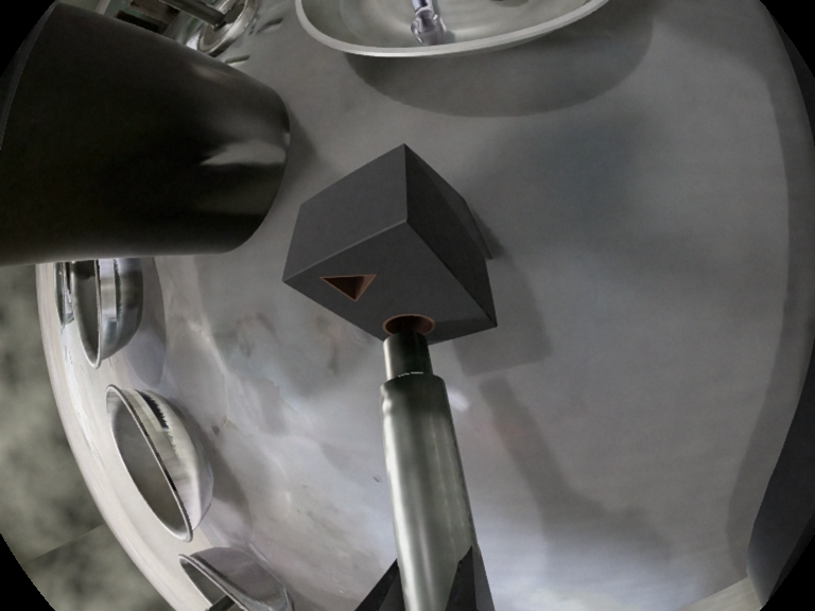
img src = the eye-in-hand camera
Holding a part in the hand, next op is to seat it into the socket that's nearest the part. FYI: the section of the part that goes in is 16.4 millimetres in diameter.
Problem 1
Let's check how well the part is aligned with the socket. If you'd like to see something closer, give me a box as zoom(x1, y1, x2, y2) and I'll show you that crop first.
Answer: zoom(270, 250, 540, 520)
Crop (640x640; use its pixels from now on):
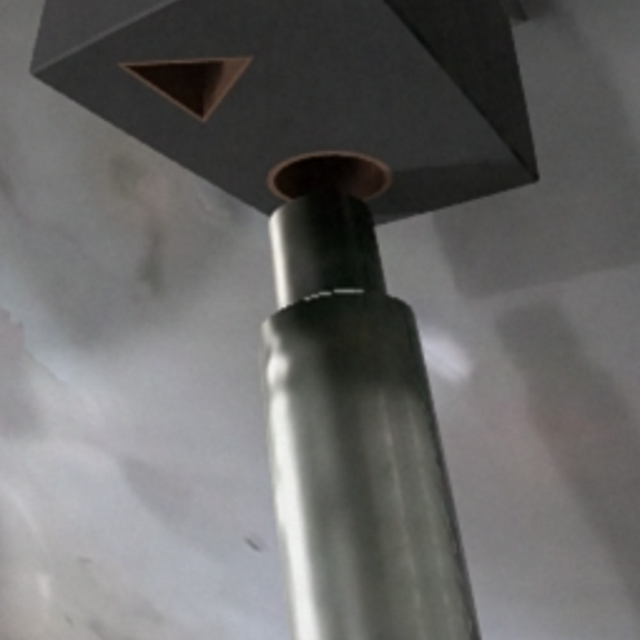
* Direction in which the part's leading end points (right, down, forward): [-0.13, -0.74, 0.66]
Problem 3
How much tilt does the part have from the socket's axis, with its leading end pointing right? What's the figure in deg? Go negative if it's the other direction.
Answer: -6
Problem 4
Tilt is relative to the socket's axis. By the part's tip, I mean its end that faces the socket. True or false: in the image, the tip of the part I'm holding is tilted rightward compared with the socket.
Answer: False
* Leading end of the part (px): (320, 223)
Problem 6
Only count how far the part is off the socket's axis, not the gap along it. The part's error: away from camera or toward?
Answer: Away from the camera.
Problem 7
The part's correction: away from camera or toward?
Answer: Toward the camera.
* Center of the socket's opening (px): (329, 181)
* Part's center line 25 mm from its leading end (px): (342, 368)
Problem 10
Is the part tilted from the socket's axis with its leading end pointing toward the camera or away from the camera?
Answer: Away
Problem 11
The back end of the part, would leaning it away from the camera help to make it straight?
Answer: Yes
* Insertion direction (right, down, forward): [-0.03, -0.86, 0.50]
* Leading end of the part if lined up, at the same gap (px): (330, 209)
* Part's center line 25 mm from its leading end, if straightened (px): (324, 380)
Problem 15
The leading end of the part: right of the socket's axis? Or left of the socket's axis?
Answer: Left
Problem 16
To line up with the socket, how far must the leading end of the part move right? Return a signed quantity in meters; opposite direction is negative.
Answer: +0.0016
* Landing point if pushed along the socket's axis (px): (320, 196)
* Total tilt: 13°
